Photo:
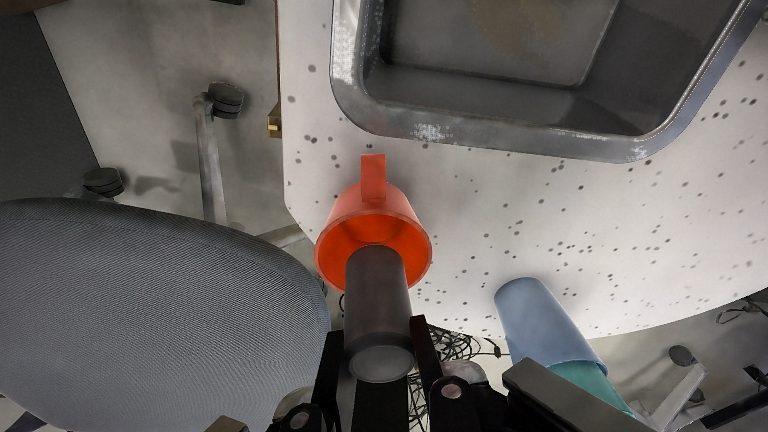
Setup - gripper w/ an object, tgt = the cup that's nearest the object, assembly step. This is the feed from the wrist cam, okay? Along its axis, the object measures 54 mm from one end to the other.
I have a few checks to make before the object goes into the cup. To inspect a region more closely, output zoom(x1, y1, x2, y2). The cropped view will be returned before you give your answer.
zoom(230, 172, 490, 432)
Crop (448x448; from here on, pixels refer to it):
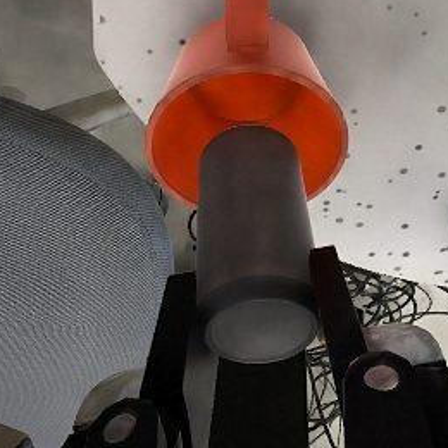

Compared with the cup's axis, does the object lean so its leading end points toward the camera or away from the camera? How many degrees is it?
away, 1 degree

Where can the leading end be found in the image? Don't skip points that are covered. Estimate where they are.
(248, 155)

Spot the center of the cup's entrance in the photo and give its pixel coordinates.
(247, 150)

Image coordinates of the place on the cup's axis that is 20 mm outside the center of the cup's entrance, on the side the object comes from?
(249, 203)

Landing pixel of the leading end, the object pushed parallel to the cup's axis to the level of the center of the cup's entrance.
(248, 150)
